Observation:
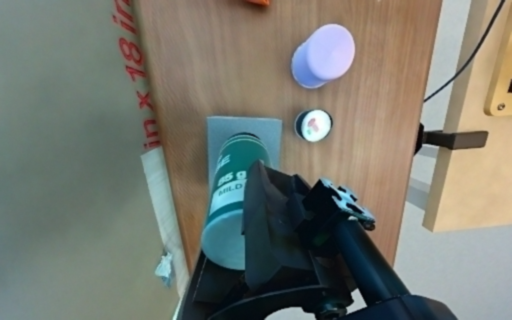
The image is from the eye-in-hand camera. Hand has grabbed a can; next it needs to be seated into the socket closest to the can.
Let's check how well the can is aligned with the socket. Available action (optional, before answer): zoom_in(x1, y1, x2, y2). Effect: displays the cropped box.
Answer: zoom_in(190, 120, 290, 220)
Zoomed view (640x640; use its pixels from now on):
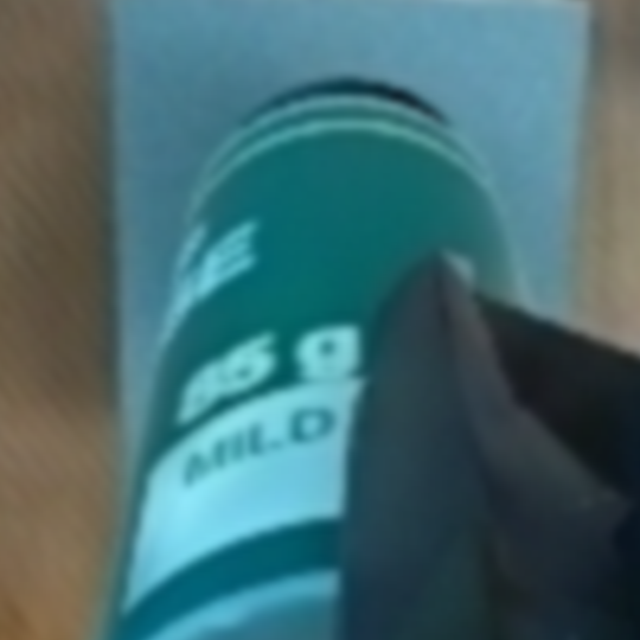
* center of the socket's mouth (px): [347, 217]
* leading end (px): [347, 242]
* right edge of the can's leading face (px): [503, 238]
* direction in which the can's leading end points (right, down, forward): [-0.08, -0.50, 0.86]
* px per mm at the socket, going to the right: 6.8

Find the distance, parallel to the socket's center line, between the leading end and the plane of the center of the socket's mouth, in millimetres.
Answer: Can't tell exactly from nearly end-on: about 10 to 27 mm. A look from the side would settle it.
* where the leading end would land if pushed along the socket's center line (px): [346, 203]

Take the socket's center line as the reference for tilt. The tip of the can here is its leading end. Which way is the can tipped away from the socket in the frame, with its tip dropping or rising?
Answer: rising

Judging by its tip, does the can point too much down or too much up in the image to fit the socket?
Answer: up
